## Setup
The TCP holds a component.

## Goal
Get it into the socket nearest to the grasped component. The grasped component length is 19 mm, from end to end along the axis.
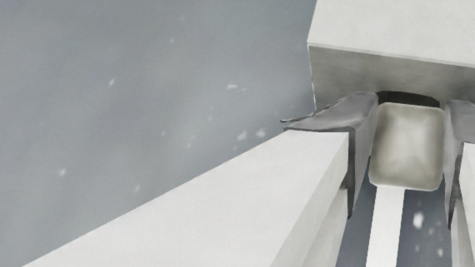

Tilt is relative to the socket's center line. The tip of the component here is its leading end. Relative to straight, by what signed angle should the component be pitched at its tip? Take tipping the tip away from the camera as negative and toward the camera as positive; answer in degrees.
-3°
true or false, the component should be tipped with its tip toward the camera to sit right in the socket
false
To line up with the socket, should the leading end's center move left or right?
Left
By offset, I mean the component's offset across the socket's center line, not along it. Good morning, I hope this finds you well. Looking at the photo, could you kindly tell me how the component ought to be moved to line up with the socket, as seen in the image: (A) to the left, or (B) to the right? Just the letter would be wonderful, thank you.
A
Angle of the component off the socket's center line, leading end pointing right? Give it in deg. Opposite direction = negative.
-1
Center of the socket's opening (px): [405, 102]
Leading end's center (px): [412, 107]
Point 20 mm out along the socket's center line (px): [395, 182]
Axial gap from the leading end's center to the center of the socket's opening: 1.4 mm
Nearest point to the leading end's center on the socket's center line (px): [404, 107]
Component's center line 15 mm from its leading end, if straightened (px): [405, 167]
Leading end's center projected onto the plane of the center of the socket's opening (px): [412, 102]
